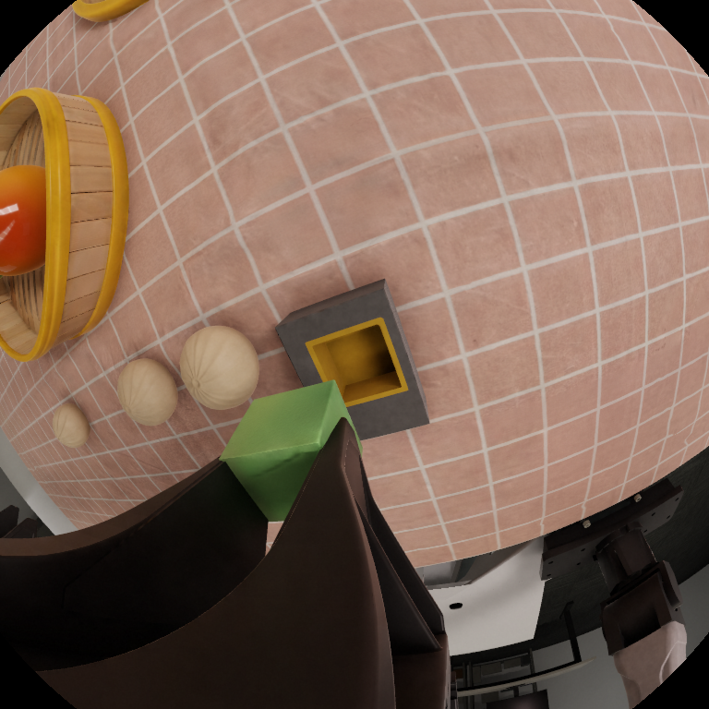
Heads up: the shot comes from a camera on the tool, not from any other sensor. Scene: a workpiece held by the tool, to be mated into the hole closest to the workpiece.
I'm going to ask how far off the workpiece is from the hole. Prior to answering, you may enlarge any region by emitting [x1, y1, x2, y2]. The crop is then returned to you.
[170, 240, 440, 510]
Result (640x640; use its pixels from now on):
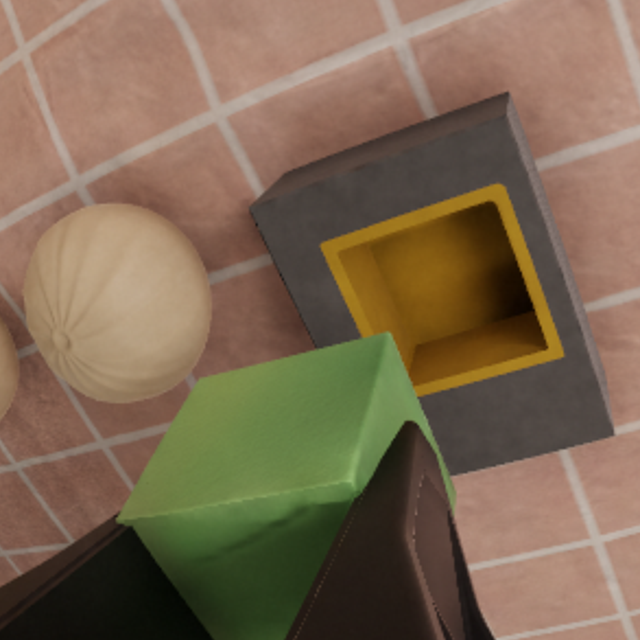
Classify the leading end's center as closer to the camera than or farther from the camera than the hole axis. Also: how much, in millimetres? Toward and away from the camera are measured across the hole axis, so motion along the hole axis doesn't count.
9 mm farther
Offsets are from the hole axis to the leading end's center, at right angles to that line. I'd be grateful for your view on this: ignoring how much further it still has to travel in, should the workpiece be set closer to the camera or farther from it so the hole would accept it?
closer
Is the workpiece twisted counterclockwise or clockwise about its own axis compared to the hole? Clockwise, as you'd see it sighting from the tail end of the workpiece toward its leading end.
Clockwise
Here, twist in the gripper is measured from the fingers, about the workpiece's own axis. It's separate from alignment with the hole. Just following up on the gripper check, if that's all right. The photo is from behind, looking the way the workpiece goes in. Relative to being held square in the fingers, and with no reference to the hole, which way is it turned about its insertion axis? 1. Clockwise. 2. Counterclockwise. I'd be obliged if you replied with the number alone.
2
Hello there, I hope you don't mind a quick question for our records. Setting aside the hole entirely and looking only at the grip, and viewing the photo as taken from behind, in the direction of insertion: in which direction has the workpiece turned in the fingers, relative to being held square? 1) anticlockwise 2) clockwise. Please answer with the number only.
1
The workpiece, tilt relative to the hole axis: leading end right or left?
Left
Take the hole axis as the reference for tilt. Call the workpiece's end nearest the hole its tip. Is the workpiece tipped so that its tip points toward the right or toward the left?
Its tip points toward the left.
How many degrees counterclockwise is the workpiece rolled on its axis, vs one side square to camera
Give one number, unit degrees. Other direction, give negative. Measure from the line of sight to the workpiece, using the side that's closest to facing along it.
34
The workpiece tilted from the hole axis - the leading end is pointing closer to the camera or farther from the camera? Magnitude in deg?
1° closer
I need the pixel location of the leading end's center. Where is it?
(329, 438)
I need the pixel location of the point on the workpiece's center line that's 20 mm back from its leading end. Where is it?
(308, 524)
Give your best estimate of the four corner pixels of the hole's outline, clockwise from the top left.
(335, 251), (494, 198), (549, 349), (400, 390)
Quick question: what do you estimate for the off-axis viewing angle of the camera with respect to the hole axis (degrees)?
27
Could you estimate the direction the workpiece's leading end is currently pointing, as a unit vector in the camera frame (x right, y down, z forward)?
[0.04, -0.45, 0.89]
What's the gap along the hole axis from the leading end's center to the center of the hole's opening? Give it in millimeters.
43 mm
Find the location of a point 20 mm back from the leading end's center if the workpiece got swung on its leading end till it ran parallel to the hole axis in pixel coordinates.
(298, 519)
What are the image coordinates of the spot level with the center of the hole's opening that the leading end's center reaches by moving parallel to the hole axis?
(377, 318)
